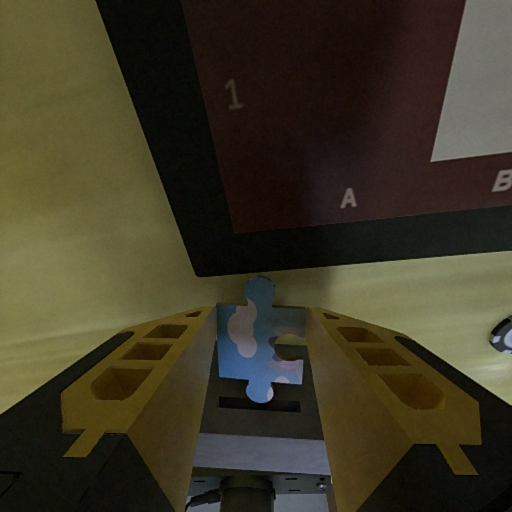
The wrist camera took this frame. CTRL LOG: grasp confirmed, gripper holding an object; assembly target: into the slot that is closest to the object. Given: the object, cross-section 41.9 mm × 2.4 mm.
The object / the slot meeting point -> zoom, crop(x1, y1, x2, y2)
crop(120, 260, 320, 460)
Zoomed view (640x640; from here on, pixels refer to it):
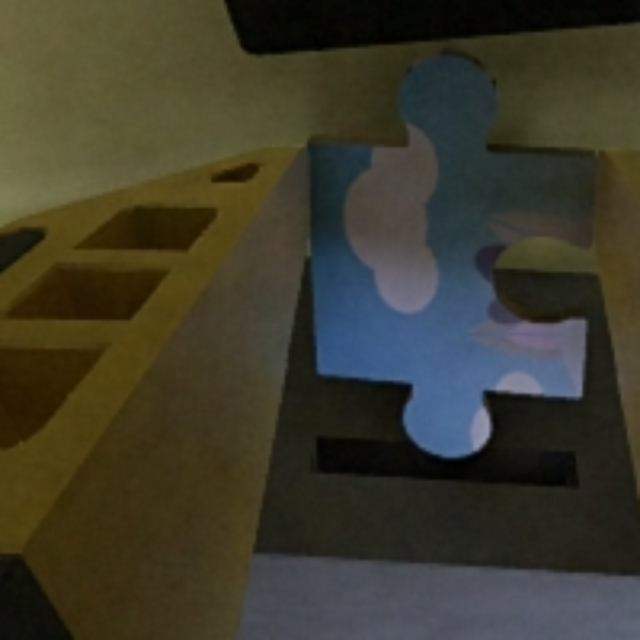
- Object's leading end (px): (447, 449)
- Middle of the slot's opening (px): (444, 461)
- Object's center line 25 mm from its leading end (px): (447, 323)
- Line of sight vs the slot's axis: 25 degrees
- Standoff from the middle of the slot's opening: 0.0047 m
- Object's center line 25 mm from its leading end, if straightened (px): (456, 358)
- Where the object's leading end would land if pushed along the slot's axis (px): (445, 464)
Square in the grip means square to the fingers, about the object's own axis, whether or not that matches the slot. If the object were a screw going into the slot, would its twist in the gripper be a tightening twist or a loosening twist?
It would be a tightening twist of 6 degrees.
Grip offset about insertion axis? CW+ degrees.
+6°
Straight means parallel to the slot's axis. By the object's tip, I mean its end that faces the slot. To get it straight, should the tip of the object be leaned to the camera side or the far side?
Lean it 13° to the far side.
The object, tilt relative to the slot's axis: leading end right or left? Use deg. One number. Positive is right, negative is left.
4
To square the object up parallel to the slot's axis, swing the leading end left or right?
Left
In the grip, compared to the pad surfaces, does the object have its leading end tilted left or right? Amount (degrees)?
Right, 1 degree
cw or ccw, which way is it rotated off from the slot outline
cw
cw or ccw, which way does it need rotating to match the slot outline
ccw
